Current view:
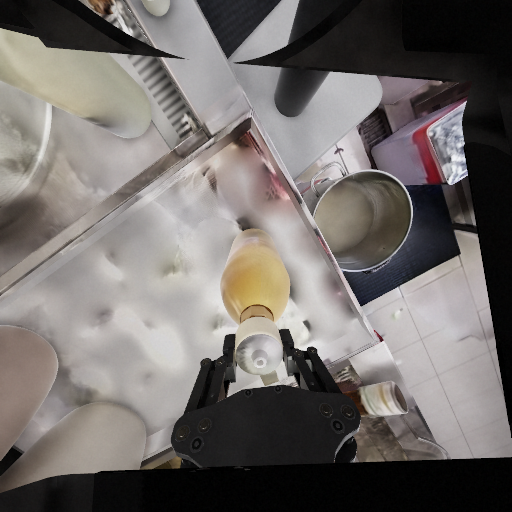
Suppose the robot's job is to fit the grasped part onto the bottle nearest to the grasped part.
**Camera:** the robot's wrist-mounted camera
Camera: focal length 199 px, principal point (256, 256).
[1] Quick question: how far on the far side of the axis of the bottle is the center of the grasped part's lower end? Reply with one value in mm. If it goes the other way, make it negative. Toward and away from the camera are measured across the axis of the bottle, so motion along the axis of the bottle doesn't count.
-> -1.9
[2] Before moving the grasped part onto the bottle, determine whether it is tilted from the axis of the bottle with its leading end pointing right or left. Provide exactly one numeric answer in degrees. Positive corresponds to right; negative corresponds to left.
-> 0
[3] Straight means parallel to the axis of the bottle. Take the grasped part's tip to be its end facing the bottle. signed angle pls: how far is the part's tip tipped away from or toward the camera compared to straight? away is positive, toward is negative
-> +5°
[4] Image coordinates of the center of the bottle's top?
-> (257, 328)
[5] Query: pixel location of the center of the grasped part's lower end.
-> (257, 335)
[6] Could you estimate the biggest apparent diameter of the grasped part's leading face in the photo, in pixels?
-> 44
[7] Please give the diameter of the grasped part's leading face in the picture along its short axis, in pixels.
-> 39
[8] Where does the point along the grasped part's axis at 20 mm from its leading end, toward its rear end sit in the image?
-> (259, 351)
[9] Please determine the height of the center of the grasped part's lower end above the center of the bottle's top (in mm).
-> 12.5
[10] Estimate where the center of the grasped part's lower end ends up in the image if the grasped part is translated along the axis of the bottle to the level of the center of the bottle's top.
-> (256, 326)
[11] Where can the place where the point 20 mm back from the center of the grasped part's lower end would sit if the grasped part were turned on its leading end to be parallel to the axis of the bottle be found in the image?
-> (258, 353)
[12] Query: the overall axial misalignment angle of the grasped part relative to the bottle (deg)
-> 5
